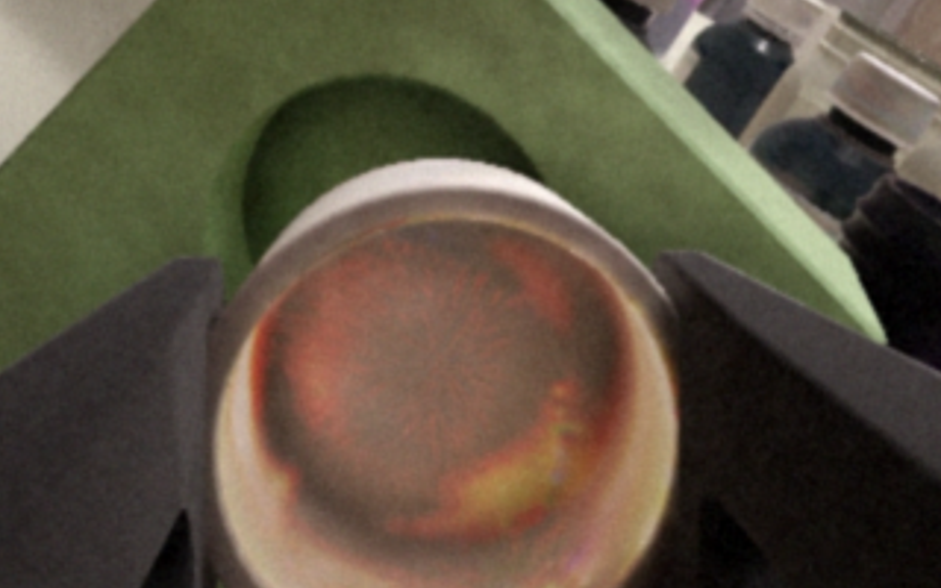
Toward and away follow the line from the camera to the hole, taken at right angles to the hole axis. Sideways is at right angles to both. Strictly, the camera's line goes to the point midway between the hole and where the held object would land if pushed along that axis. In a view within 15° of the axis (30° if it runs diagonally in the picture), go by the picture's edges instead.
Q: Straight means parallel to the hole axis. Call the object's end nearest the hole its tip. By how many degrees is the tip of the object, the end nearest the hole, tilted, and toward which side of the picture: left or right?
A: 9° to the left
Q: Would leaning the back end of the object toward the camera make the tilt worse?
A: Yes
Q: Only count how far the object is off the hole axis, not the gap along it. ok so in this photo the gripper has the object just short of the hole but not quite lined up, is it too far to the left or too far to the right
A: too far to the right
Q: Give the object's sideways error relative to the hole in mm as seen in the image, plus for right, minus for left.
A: +7.6 mm
